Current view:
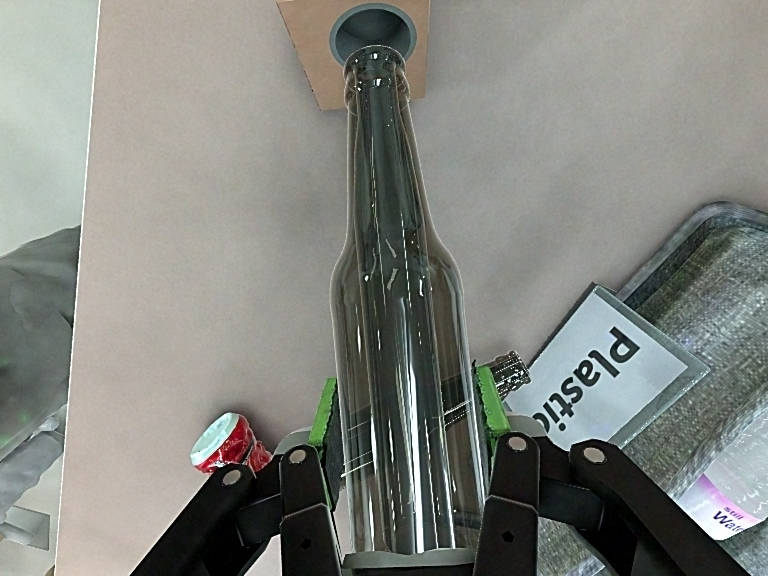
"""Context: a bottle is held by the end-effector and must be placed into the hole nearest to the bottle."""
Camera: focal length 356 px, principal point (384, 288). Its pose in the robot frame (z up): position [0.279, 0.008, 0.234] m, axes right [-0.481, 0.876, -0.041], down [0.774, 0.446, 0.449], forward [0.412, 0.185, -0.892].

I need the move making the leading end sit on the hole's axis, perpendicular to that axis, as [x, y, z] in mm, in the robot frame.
[-3.5, -1.5, 5.4]
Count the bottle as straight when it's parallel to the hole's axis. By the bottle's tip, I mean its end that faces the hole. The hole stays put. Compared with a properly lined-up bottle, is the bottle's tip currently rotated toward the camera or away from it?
The tip is rotated 5° toward the camera.
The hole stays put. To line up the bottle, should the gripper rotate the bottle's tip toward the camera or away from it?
Rotate the tip 5° away from the camera.
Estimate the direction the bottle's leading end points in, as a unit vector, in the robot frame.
[-0.70, -0.52, -0.49]
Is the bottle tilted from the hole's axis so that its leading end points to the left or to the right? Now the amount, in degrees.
left, 1°
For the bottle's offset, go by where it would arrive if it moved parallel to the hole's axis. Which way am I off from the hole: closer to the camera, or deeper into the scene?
Deeper into the scene.
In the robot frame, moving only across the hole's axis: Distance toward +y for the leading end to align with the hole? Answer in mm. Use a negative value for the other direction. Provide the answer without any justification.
-1.5
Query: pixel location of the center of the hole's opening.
(373, 43)
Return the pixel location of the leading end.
(374, 65)
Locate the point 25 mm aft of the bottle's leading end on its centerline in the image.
(379, 124)
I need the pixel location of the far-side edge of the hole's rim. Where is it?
(375, 71)
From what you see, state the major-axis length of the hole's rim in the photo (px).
76 px
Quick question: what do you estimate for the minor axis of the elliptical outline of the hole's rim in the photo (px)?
62 px
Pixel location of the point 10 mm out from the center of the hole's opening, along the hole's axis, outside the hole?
(375, 65)
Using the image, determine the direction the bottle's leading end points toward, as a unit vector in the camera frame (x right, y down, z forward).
[-0.09, -0.99, 0.06]
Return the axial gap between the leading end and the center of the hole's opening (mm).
4.4 mm
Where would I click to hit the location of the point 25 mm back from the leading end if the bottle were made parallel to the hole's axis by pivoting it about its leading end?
(378, 121)
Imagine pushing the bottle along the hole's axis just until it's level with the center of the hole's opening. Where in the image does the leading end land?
(373, 56)
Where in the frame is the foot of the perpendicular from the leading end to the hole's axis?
(374, 53)
